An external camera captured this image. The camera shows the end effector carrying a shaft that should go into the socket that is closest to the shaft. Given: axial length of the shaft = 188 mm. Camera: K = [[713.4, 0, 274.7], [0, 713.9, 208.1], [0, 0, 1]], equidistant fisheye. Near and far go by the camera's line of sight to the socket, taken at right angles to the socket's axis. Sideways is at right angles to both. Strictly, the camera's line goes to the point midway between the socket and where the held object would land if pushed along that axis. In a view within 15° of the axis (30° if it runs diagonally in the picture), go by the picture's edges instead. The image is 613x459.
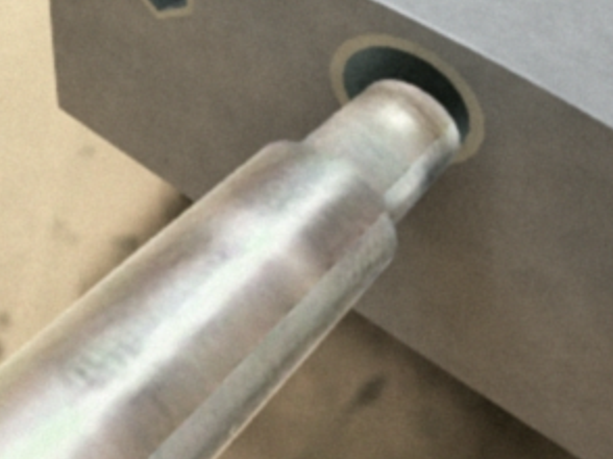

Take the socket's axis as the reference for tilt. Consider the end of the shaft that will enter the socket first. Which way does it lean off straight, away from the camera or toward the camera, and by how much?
Toward the camera, 2°

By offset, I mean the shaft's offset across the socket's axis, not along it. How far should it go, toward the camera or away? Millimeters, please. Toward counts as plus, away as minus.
-4 mm
